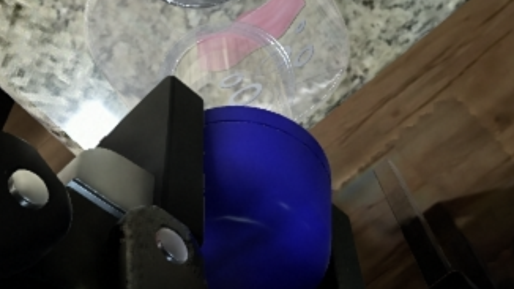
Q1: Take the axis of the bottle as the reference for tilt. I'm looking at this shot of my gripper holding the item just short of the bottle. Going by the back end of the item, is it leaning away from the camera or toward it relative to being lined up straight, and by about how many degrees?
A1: Away from the camera, 11.7°
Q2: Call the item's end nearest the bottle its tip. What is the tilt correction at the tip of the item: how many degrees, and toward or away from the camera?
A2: 11.7° away from the camera
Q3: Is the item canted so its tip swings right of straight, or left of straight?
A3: Right
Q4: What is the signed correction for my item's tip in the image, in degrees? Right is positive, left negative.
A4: -10.4°
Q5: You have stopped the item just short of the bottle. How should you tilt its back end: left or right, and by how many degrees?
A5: Right, 10.4°
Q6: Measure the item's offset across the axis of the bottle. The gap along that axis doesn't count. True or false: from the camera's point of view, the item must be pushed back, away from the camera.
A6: True
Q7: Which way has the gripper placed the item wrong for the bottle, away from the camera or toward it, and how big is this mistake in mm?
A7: Toward the camera, 4.0 mm.
